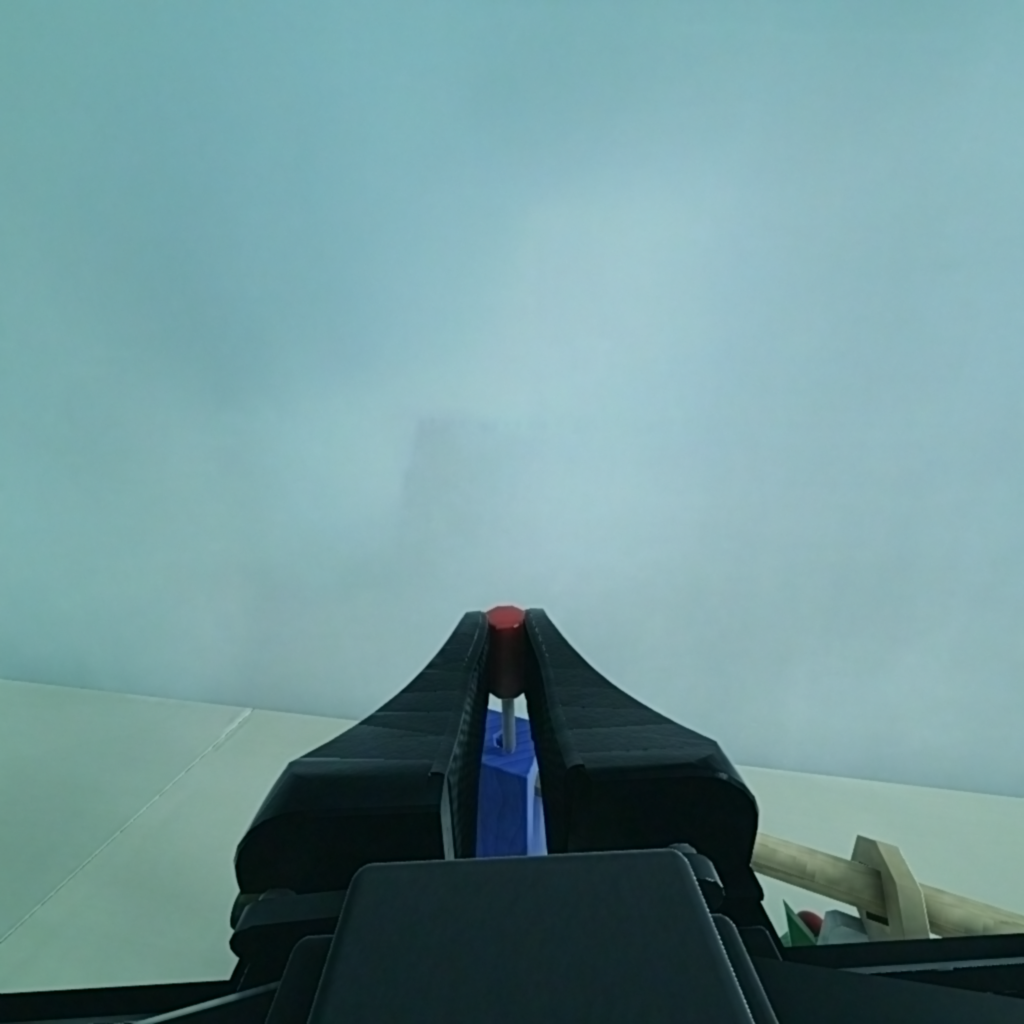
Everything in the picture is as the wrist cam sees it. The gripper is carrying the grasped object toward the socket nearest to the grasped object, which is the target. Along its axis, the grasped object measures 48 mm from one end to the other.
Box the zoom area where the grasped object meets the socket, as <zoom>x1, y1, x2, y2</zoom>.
<zoom>440, 640, 600, 800</zoom>
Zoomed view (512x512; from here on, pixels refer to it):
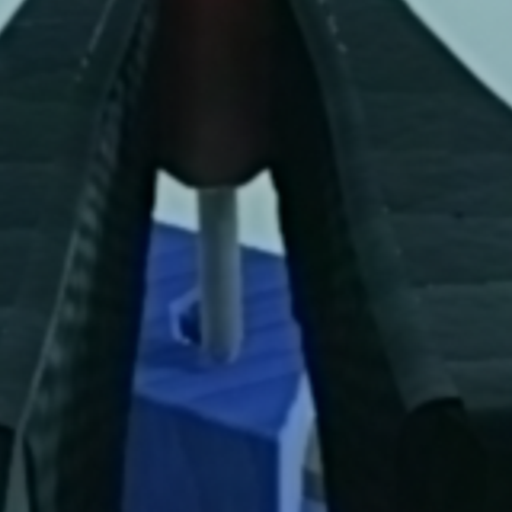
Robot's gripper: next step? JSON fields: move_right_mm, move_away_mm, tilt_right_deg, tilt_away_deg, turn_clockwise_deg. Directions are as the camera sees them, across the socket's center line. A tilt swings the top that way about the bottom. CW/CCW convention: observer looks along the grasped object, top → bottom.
{"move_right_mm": -1.6, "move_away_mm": 6.5, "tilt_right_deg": 1, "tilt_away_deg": -1, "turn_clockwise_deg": 0}
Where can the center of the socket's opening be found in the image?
(206, 315)
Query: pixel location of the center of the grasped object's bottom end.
(222, 357)
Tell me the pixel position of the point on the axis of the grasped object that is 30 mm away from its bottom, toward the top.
(213, 93)
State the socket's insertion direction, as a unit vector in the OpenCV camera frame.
[0.01, 0.97, 0.25]
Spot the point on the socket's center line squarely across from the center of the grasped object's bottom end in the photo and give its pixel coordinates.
(206, 305)
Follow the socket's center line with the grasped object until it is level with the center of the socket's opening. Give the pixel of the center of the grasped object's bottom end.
(222, 368)
